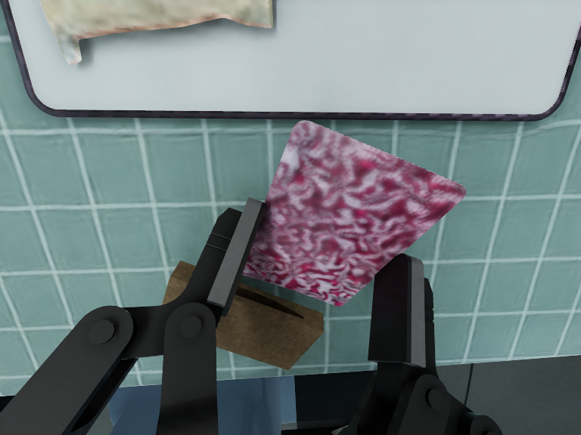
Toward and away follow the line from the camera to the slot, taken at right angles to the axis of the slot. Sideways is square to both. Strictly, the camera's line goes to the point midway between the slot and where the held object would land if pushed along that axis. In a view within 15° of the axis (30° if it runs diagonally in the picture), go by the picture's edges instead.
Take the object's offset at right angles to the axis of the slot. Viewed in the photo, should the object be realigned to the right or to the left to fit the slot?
Left
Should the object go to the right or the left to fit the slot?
It should go to the left.
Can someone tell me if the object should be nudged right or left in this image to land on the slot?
It should be nudged left.
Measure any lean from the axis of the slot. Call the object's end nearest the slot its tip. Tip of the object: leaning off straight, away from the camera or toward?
Away
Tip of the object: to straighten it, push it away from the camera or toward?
Toward
